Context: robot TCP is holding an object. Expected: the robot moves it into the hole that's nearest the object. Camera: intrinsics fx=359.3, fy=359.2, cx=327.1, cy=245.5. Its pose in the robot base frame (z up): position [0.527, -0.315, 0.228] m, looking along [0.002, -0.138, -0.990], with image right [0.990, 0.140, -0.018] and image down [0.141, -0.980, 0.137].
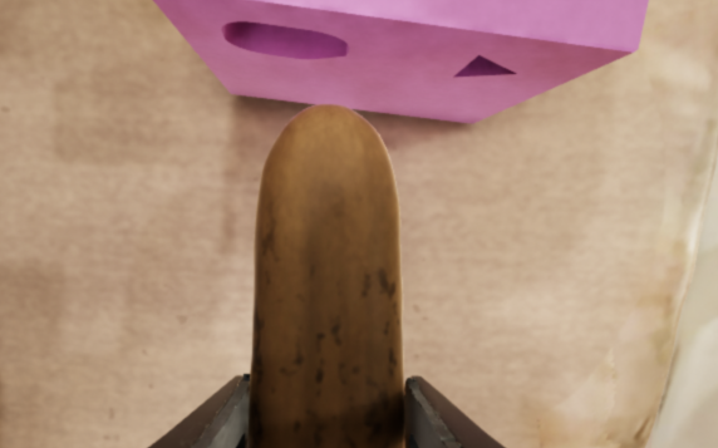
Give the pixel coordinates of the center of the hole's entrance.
(286, 43)
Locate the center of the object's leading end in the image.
(329, 107)
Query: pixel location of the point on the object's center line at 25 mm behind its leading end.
(328, 196)
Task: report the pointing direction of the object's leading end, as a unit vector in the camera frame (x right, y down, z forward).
[0.01, -0.99, 0.12]
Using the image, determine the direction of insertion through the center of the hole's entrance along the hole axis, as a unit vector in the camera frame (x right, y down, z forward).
[0.11, -0.98, -0.14]
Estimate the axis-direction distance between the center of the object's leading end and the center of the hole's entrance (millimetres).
13.8 mm
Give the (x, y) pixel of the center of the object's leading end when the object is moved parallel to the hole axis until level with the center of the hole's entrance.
(335, 54)
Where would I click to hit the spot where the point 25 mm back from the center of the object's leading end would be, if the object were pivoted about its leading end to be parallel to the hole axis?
(320, 198)
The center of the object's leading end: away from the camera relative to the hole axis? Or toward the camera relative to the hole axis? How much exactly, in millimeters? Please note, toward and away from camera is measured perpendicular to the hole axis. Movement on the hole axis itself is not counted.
Away, 2.3 mm
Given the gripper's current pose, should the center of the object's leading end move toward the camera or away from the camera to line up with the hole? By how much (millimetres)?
Toward, 2.3 mm
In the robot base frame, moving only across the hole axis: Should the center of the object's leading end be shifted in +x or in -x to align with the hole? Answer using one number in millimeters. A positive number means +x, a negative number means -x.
-12.7
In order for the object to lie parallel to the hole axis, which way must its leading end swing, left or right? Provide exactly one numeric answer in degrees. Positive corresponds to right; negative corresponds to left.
4.2
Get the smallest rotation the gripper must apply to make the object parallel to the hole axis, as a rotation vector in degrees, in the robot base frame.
[15, 0, -6]
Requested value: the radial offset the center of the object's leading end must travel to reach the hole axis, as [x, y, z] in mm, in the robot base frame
[-12.7, -0.4, 3.6]
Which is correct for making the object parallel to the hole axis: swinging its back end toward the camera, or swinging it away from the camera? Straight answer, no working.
Away
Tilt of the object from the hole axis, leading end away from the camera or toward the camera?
Away
